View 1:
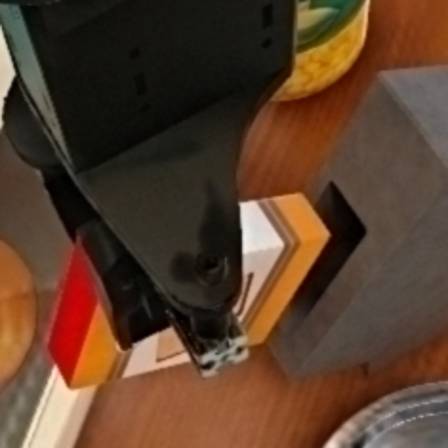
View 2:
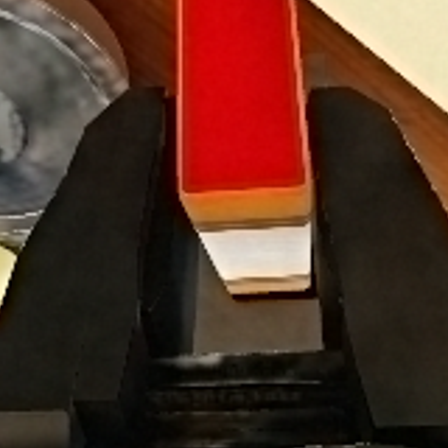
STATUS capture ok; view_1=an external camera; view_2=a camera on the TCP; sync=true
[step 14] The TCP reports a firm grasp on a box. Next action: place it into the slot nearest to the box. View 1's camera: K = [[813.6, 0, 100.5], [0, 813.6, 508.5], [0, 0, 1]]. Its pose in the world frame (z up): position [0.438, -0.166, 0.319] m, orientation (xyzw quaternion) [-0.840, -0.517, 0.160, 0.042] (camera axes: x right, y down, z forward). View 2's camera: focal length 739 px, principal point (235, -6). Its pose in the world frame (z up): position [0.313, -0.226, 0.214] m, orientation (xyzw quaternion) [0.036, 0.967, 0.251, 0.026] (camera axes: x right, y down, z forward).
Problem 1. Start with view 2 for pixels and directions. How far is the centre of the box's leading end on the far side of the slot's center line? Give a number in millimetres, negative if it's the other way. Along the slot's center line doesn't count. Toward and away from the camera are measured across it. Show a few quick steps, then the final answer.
View 2: leading end at (262, 182), slot at (271, 188)
View 1: leading end at (283, 272), slot at (308, 266)
Let g be the gap along the axis, d the offset away from view 2's camera, and s the offset to the right in view 2
s ≈ -1.8 mm
In view 2 it looks 1.7 mm out along the axis: 0.28 g + 0.96 d + 0.02 s = 1.7
In view 1 it looks 7.7 mm out along the axis: 0.76 g + 0.48 d + 0.44 s = 7.7
Solving: g = 12.3 mm, d = -1.8 mm
Answer: -1.8

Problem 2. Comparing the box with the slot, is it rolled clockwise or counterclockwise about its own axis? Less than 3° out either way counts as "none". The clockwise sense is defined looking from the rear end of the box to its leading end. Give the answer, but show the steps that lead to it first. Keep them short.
Across its leading end, its midline runs from (224, 184) to (301, 179)
Matched to the slot, that would run from (224, 183) to (301, 180)
So it's rolled about 1° counterclockwise
Answer: none

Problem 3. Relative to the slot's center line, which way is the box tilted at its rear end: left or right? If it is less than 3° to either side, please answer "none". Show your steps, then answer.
Leading end at (262, 182)
50 mm back along its center line: (247, 94)
If it were straight, that would be at (246, 97)
The difference has a component of 1.2 px right
At about 5.82 px/mm, that's 1.2 / 5.82 = 0.2 mm
Its rear end leans asin(0.2 / 50) = 0° that way
Answer: none
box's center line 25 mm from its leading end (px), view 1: (216, 286)
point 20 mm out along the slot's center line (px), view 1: (258, 276)
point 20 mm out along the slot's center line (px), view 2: (267, 163)
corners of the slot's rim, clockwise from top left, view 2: (228, 94), (307, 89), (322, 298), (231, 301)
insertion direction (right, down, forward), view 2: [0.09, 0.51, 0.86]
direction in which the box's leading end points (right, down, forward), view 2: [0.08, 0.52, 0.85]
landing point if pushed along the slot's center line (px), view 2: (265, 196)
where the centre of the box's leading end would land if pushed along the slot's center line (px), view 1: (313, 265)

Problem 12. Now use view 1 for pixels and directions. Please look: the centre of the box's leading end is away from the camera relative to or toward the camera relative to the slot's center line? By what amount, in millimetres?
2.5 mm toward
